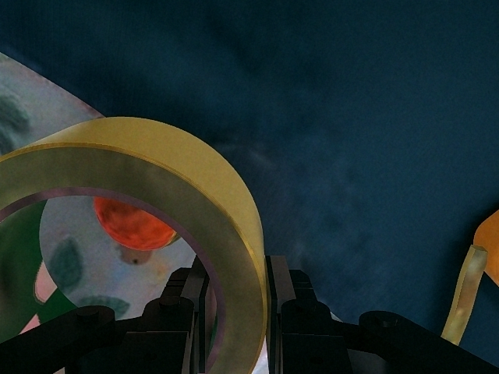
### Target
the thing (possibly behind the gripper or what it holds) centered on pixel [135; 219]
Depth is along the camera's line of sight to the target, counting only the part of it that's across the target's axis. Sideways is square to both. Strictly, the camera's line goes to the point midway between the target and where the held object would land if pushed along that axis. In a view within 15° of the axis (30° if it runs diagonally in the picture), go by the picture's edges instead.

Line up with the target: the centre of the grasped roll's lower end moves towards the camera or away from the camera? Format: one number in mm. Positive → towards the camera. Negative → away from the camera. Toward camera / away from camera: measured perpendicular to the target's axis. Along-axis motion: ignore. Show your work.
Leading end at (133,247), target at (135,219)
Gap along the axis ≈ 17.5 mm
Pushed straight on, it lands at (142,227)
Its miss has a component of 4.0 px away from the camera
Scale that way ≈ 2.07 px/mm
Offset = 4.0 / 2.07 = 1.9 mm
Answer: +1.9
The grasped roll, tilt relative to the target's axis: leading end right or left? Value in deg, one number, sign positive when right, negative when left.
+2
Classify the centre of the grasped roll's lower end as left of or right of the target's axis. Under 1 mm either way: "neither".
Right
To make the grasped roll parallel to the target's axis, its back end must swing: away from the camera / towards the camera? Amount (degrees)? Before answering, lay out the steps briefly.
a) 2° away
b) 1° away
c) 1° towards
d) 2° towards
If it were straight, the grasped roll would be seen about 31° from end-on
It's seen about 29° from end-on
Its back end leans 31 - 29 = 2° towards the camera, so its leading end points away from the camera
Answer: a
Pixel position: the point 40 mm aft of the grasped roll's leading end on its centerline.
(100,300)
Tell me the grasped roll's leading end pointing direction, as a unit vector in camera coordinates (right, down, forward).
[0.01, -0.29, 0.96]
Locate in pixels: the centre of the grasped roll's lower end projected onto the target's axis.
(125,238)
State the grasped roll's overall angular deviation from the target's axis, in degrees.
3°
